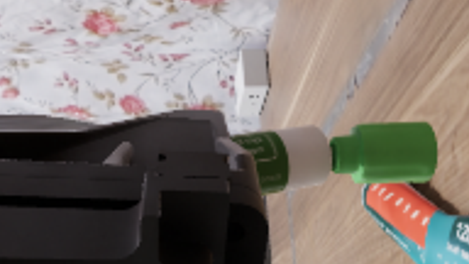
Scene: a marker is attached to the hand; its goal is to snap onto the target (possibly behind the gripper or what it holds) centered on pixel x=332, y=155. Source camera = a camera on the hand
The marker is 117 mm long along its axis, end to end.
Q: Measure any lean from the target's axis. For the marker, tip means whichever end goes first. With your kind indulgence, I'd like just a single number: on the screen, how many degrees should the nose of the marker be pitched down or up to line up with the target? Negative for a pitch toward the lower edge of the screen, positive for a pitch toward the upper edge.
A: -6°

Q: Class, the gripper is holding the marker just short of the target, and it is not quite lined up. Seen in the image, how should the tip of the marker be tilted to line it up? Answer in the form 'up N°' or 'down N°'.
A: down 6°

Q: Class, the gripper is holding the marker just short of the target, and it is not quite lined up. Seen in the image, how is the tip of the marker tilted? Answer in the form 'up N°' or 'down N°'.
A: up 6°

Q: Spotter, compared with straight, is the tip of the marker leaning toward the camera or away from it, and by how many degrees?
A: Away from the camera, 20°
